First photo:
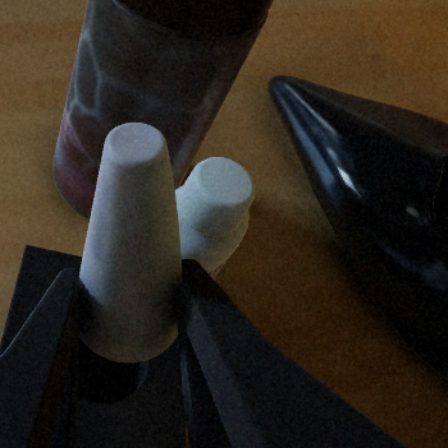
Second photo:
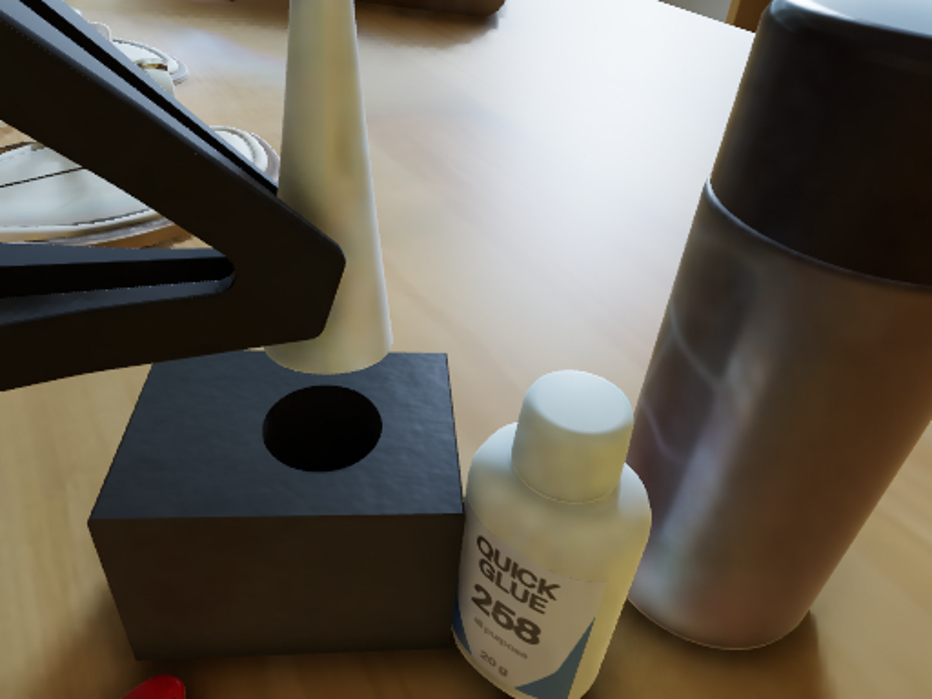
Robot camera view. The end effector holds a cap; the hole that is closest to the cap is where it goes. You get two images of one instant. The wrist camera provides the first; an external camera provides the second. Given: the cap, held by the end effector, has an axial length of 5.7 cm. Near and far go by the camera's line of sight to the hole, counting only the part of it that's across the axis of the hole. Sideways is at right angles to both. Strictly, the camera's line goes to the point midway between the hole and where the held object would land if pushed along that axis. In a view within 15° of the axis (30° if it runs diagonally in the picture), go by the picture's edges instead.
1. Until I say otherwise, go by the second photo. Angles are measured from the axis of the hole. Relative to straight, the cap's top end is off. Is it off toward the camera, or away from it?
away
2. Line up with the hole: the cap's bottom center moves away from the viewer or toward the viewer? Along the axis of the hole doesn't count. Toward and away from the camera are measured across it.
Away
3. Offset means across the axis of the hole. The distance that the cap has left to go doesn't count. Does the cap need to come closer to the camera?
No.
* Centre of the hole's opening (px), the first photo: (100, 354)
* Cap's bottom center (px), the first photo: (127, 314)
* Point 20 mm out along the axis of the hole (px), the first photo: (118, 321)
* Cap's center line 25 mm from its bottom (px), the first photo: (130, 255)
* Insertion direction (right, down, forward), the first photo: [-0.21, 0.61, 0.76]
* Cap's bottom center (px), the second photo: (328, 345)
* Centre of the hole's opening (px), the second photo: (322, 425)
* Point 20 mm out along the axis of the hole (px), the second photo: (319, 342)
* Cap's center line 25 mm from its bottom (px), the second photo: (325, 203)
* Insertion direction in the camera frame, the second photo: [-0.09, 0.80, 0.60]
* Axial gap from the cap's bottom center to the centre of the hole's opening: 20.6 mm
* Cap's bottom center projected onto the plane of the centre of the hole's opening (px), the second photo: (332, 431)
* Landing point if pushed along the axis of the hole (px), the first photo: (107, 348)
